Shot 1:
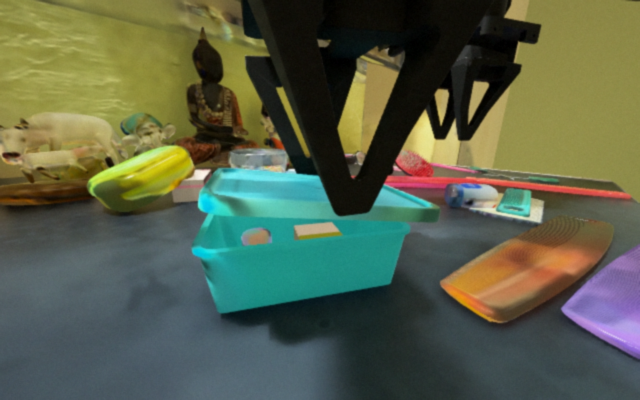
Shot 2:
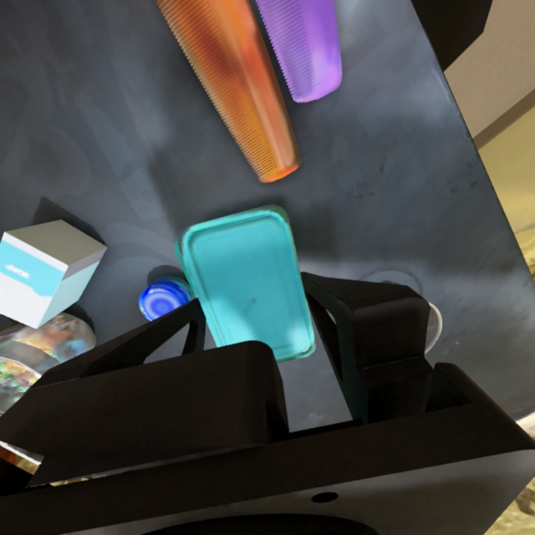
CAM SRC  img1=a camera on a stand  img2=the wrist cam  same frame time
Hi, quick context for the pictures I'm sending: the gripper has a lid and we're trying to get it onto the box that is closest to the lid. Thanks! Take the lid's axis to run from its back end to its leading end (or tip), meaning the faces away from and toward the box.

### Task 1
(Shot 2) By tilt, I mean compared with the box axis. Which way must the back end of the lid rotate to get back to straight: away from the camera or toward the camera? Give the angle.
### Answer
Away from the camera, 7°

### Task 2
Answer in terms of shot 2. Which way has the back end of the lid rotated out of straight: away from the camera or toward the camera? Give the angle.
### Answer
Toward the camera, 7°

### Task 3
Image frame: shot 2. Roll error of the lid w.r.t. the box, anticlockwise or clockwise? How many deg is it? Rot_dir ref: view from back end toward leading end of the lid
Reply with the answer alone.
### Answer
1° anticlockwise

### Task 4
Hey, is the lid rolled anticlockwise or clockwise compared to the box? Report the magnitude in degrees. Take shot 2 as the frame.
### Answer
1° anticlockwise

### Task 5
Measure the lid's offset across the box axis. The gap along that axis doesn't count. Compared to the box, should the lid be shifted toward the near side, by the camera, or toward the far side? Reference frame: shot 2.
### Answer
Toward the far side, 10 mm.

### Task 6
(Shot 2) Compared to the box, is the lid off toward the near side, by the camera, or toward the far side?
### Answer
Toward the near side, 10 mm.

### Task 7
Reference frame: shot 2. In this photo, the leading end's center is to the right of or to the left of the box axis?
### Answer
right

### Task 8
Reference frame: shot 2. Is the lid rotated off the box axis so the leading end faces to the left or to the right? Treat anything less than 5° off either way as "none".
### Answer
none

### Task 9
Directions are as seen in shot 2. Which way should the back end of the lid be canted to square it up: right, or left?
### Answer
It should be canted right.
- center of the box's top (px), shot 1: [302, 216]
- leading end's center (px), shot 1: [319, 197]
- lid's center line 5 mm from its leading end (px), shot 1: [320, 188]
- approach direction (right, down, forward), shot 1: [-0.02, 0.96, 0.28]
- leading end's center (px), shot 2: [253, 295]
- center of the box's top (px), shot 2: [241, 296]
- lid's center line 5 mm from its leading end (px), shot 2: [252, 298]
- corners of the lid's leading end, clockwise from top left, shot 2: [174, 230], [284, 200], [317, 349], [228, 368]
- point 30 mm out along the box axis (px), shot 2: [238, 322]
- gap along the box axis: 14 mm
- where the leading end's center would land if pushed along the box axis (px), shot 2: [253, 285]
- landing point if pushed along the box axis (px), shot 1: [318, 221]

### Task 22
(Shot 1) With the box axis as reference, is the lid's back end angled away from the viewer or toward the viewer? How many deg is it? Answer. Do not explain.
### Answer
2° away
